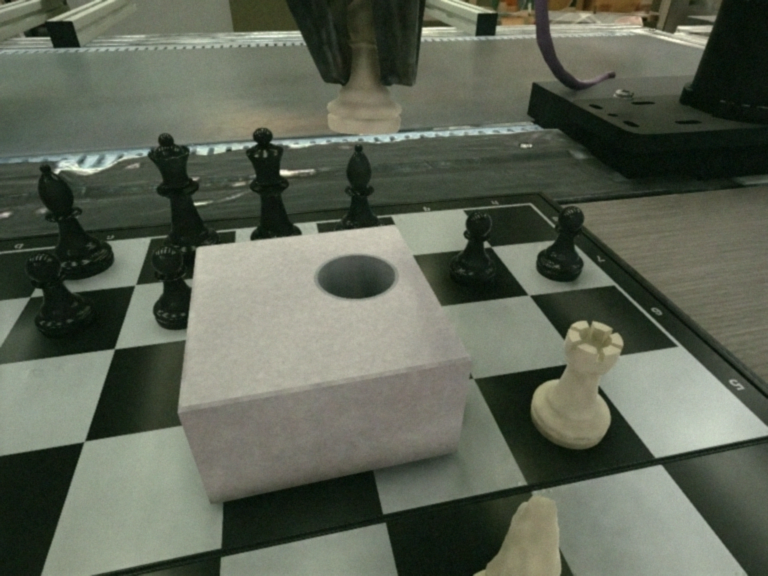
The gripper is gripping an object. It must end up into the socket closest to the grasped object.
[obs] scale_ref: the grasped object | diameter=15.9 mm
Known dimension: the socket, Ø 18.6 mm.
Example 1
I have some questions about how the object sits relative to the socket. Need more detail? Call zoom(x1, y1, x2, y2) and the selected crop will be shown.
zoom(100, 0, 530, 430)
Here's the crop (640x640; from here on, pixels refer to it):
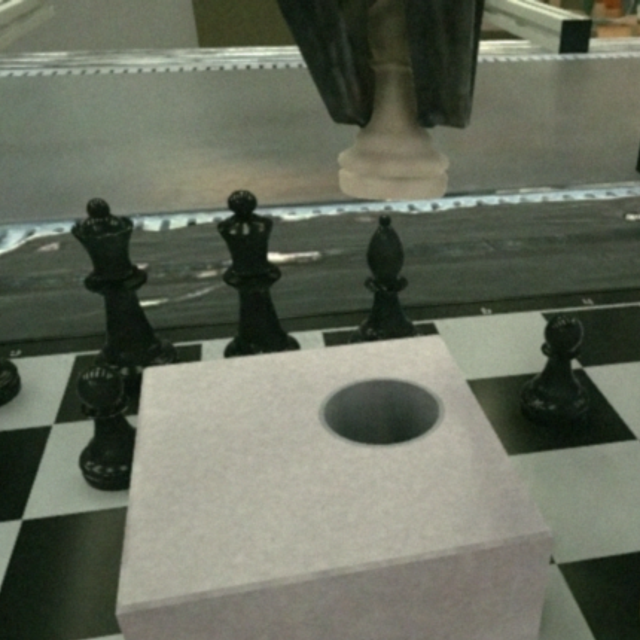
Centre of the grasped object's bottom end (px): (393, 192)
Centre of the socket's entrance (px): (381, 410)
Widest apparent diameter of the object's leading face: 106 px
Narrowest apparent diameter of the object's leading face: 16 px
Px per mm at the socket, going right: 6.2
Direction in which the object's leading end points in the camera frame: [-0.04, 0.90, 0.44]
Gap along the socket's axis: 0.0319 m
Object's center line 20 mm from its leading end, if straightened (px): (390, 38)
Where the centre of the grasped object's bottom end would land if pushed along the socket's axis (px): (395, 378)
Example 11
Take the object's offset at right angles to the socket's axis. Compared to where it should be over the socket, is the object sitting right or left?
right
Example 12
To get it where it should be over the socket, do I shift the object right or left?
left
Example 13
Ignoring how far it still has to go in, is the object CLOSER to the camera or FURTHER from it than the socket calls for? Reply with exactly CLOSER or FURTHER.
FURTHER
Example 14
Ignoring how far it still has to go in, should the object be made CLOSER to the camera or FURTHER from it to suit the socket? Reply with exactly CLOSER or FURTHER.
CLOSER
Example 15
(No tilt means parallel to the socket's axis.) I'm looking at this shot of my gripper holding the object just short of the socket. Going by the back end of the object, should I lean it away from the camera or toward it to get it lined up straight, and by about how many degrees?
Toward the camera, 10°
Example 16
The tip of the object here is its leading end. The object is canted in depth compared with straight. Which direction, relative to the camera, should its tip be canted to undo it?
Away from the camera
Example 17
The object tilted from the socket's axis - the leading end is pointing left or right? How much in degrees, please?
Left, 2 degrees
